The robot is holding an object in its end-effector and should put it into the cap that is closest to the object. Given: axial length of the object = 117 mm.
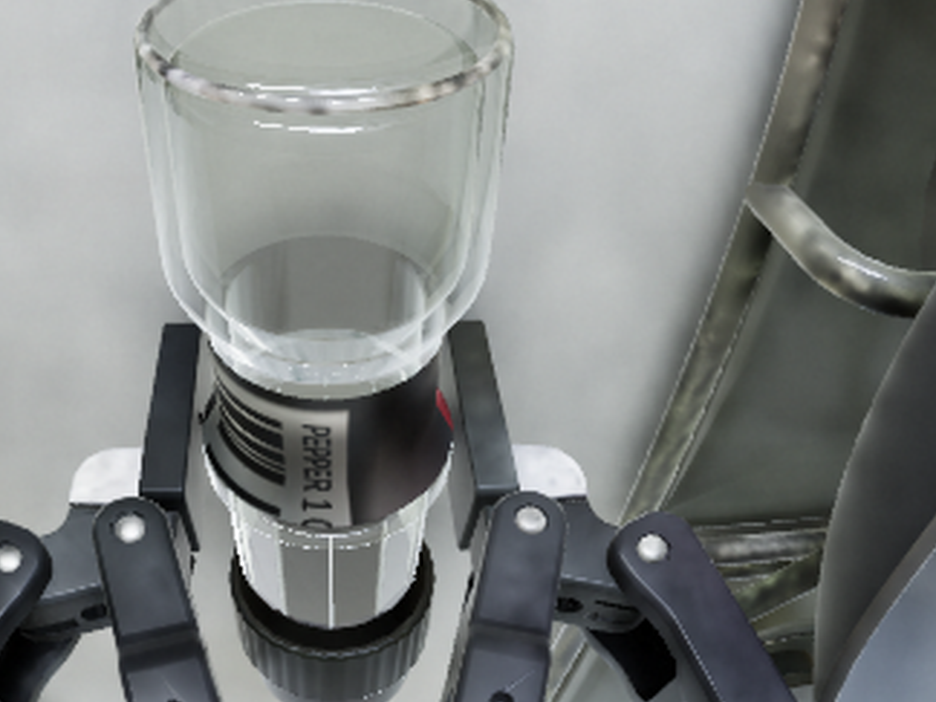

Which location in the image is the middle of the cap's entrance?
(332, 570)
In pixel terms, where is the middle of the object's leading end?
(329, 552)
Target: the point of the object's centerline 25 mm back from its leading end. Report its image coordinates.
(328, 482)
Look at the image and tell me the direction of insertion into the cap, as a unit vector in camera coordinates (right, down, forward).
[-0.01, 0.85, 0.53]
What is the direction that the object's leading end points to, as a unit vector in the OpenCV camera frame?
[-0.02, 0.81, 0.58]
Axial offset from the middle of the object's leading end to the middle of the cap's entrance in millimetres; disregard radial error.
3 mm
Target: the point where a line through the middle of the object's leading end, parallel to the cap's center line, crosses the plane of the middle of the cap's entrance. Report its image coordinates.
(329, 561)
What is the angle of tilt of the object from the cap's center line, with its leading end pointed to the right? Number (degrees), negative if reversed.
0
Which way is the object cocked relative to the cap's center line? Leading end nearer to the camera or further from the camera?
Further
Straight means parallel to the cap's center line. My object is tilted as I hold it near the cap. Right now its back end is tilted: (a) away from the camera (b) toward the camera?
b
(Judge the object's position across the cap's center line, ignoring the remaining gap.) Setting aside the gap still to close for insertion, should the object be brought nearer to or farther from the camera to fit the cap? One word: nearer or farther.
nearer
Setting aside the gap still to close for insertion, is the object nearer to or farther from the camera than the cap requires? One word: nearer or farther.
farther
